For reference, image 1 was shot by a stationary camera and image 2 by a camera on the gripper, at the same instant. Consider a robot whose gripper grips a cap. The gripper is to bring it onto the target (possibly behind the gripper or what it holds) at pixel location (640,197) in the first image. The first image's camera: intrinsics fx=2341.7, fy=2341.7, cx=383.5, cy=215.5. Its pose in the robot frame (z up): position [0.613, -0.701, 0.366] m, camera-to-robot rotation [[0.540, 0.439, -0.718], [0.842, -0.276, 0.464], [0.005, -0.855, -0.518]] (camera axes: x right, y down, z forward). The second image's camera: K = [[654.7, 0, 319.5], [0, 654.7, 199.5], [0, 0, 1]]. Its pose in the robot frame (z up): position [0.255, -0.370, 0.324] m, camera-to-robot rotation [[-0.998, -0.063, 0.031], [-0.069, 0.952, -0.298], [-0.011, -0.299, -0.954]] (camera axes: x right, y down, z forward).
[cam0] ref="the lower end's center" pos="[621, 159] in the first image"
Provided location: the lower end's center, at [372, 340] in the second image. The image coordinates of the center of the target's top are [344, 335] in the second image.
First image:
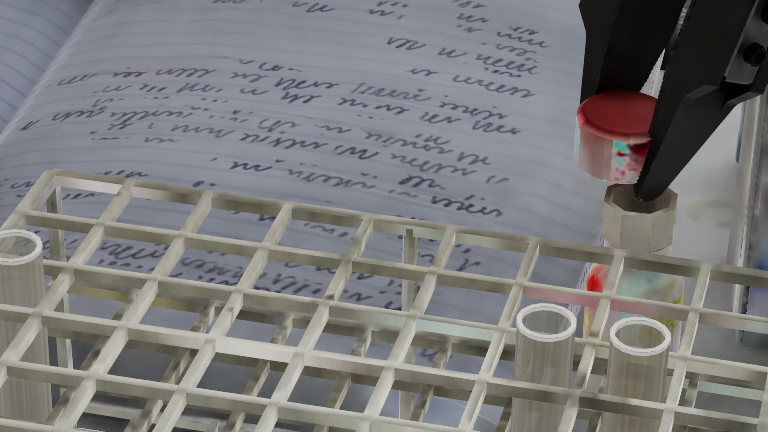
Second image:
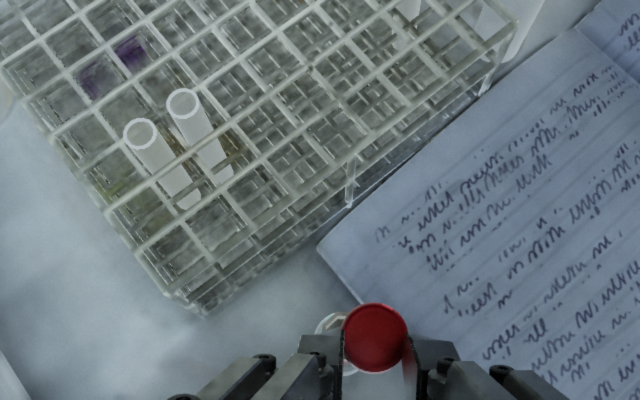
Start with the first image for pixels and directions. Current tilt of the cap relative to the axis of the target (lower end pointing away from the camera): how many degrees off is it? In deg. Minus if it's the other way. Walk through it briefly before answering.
If it were straight, the cap would be seen about 60° from end-on
It's seen about 59° from end-on
Its top leans 60 - 59 = 1° towards the camera, so its lower end points away from the camera
Answer: 1
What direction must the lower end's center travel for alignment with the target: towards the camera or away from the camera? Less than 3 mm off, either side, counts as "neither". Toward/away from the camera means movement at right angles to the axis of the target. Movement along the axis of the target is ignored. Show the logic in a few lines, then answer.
Lower end at [621, 159], target at [640, 197]
Gap along the axis ≈ 5.1 mm
Pushed straight on, it lands at [620, 178]
Its miss has a component of 18.3 px away from the camera
Scale that way ≈ 2.14 px/mm
Offset = 18.3 / 2.14 = 8.6 mm
Answer: Towards
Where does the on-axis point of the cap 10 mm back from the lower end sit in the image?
[625, 123]
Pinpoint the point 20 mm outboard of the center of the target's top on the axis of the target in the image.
[646, 123]
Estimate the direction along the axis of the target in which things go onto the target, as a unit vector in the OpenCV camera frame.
[0.00, 0.86, 0.52]
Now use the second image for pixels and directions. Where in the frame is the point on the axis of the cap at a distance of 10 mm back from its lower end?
[373, 337]
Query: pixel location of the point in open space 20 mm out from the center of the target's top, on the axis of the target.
[346, 329]
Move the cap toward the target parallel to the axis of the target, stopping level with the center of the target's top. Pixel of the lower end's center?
[372, 341]
